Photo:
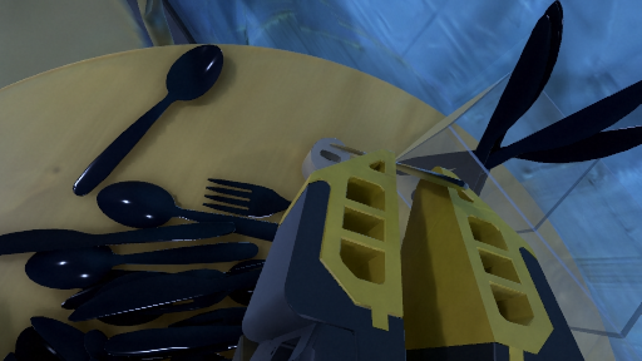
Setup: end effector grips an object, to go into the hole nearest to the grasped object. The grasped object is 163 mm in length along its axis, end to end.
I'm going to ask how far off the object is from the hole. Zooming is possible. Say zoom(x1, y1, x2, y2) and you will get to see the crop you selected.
zoom(280, 60, 410, 190)
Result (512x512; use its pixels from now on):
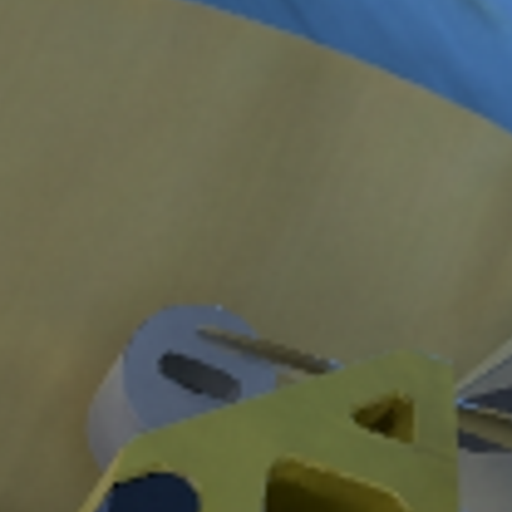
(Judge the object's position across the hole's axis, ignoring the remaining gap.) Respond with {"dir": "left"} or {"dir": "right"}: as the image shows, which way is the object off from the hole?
{"dir": "left"}
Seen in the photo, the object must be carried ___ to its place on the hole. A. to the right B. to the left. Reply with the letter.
A
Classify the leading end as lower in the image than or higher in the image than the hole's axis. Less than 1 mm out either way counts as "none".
none
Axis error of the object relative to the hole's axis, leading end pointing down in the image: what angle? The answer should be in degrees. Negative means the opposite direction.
-21.7
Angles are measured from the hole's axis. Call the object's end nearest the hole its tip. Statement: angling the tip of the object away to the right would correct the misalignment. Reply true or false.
false
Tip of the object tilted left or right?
Right
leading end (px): [220, 341]
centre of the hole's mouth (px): [200, 377]
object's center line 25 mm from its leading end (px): [255, 352]
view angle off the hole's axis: 22.0 degrees
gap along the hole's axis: 18.6 mm
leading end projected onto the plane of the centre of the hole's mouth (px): [192, 375]
